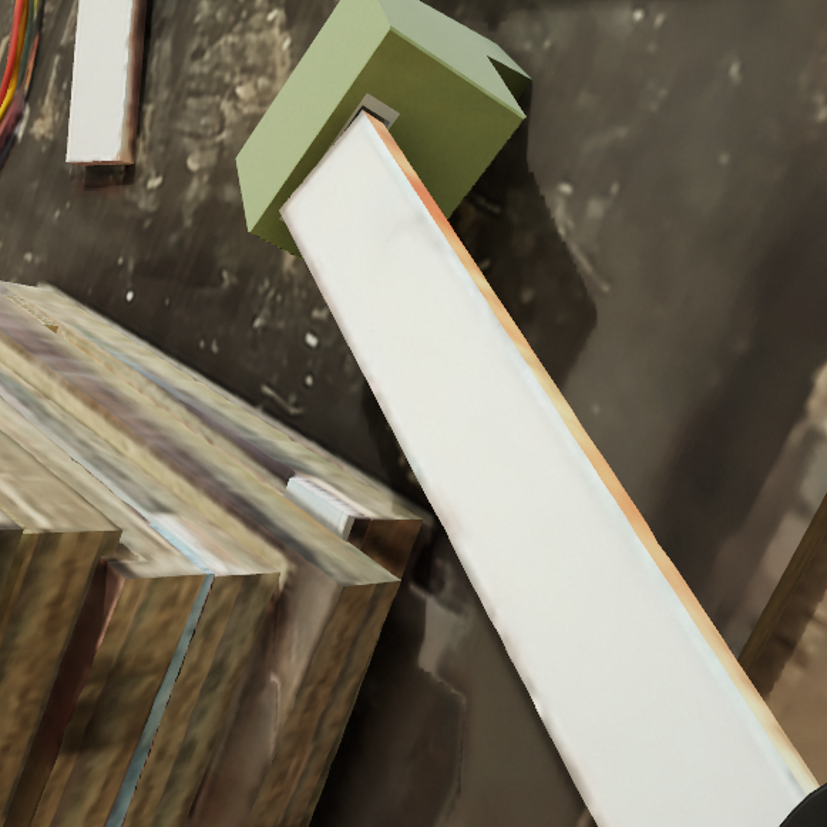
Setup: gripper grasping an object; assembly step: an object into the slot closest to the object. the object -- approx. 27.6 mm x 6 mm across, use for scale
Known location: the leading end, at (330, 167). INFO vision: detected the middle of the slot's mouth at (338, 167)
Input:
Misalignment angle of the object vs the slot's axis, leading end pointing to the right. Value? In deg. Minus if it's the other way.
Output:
-8
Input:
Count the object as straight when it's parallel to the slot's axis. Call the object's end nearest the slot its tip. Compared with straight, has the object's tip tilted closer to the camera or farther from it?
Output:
Closer to the camera.
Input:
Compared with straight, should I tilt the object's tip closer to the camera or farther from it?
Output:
Farther from the camera.
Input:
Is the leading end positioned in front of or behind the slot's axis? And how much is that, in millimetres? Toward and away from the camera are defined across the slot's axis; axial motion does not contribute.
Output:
5.5 mm in front
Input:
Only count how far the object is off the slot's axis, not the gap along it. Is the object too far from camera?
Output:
No
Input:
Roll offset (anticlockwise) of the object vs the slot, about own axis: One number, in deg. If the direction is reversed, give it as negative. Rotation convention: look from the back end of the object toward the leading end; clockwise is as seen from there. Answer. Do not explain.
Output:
-5
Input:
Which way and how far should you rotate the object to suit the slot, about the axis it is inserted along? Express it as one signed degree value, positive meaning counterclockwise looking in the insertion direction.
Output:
+5°
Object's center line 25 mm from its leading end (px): (372, 238)
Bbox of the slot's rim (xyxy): [288, 105, 390, 226]
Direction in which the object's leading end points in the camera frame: [-0.42, -0.68, 0.61]
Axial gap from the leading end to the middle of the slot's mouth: 9.9 mm
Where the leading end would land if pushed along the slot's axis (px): (324, 146)
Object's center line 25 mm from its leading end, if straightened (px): (348, 224)
